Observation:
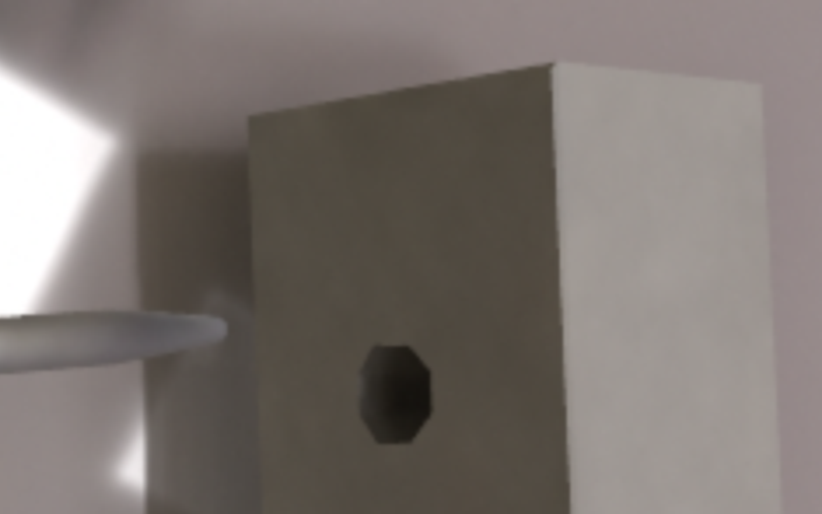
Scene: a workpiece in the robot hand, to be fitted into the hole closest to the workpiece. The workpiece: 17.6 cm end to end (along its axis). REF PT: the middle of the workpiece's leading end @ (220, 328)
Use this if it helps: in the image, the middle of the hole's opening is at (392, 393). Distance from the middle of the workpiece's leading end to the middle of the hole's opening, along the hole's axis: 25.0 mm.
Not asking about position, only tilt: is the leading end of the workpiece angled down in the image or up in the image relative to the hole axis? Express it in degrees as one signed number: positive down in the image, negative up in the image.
-3
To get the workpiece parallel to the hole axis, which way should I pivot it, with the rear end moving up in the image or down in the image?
Up
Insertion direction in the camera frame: [0.79, 0.00, 0.62]
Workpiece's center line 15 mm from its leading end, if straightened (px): (120, 328)
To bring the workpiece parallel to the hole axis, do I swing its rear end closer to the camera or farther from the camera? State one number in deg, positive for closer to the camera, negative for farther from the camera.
-1
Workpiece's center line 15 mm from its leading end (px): (122, 336)
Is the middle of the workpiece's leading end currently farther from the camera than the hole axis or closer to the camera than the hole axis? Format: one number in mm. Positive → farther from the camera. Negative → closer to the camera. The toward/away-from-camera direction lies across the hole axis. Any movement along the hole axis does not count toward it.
2.9
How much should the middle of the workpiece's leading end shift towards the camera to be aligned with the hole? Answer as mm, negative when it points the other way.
2.9
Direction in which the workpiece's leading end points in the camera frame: [0.77, -0.05, 0.63]
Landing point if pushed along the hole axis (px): (372, 329)
